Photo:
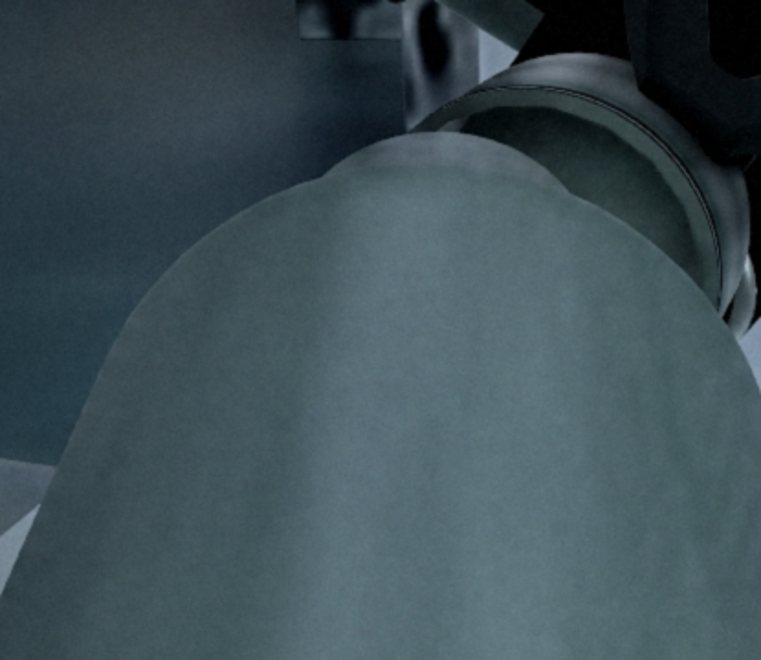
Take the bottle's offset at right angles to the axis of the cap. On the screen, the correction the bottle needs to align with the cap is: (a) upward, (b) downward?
(b) downward
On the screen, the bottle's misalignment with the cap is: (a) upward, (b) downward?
(a) upward
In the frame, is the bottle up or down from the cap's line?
It's up from the line in the frame.
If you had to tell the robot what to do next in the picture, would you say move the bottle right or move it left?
I'd say move it right.
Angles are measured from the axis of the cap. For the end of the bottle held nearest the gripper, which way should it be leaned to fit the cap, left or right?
left
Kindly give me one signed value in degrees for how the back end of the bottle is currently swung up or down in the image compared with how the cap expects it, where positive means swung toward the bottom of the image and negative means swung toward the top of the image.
+8.7°
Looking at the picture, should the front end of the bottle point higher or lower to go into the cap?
lower
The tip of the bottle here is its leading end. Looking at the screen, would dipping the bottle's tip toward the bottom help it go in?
Yes
